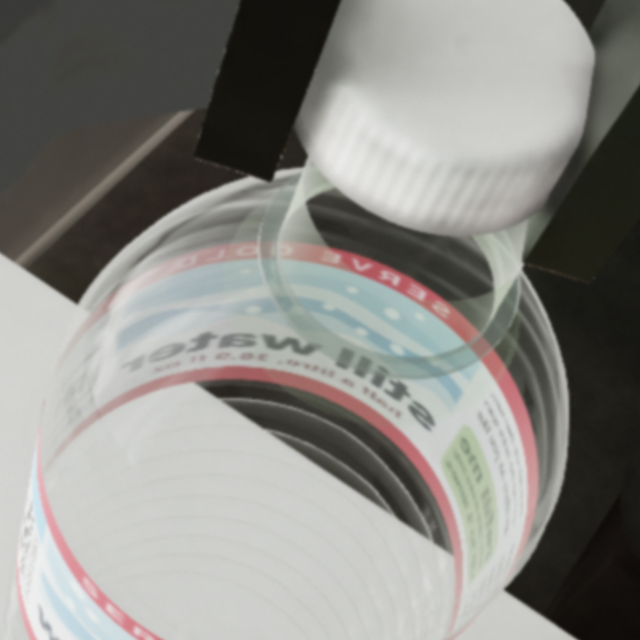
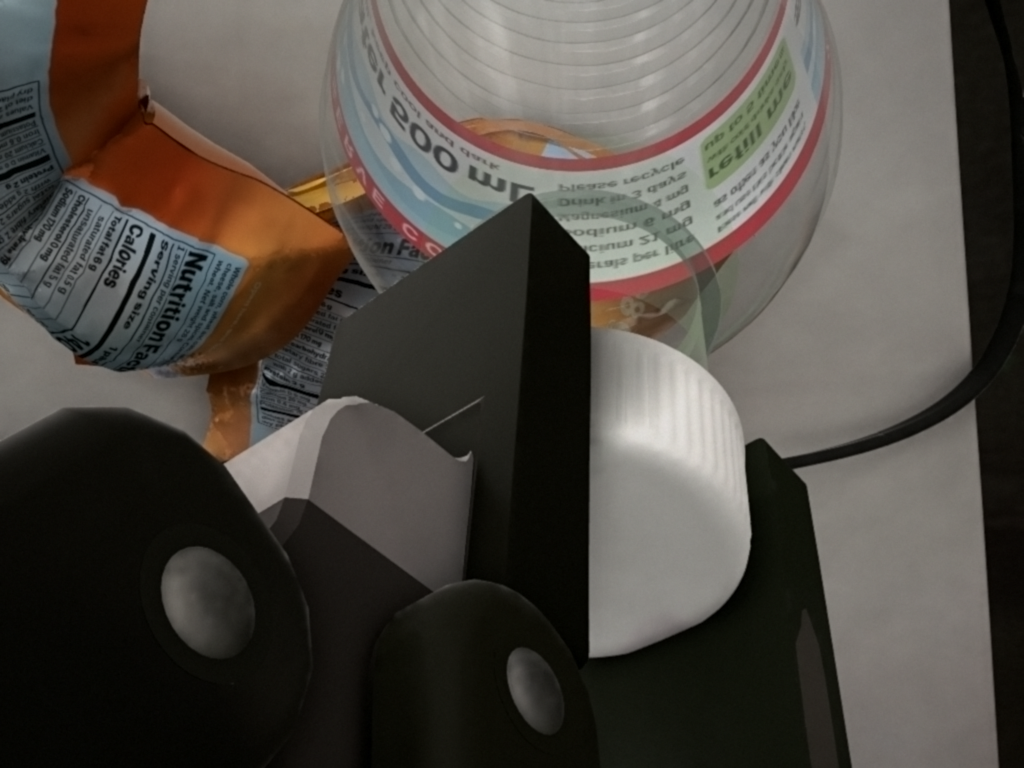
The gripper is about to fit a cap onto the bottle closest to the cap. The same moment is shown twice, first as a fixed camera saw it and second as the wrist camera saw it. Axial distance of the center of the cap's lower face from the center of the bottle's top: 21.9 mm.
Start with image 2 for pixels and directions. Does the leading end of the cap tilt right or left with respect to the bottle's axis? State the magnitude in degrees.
1 deg right

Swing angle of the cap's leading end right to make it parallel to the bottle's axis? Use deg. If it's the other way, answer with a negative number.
-1

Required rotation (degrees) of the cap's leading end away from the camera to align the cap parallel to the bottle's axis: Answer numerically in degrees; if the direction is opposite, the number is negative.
1

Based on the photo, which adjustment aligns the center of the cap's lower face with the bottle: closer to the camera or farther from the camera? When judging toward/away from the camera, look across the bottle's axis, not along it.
Farther
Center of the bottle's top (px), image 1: (395, 258)
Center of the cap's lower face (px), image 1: (433, 115)
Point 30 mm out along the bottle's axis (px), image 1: (478, 82)
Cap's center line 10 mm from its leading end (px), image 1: (463, 51)
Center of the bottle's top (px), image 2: (577, 320)
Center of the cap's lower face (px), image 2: (576, 454)
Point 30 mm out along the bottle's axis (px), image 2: (579, 550)
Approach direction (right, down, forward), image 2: [0.04, -0.65, 0.76]
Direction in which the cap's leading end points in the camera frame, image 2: [0.05, -0.66, 0.75]
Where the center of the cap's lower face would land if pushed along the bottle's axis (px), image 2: (575, 297)
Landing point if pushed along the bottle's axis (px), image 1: (376, 241)

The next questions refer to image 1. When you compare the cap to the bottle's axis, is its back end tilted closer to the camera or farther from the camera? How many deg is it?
2 deg closer

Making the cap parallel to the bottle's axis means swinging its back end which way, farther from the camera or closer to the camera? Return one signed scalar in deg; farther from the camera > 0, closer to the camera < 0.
2
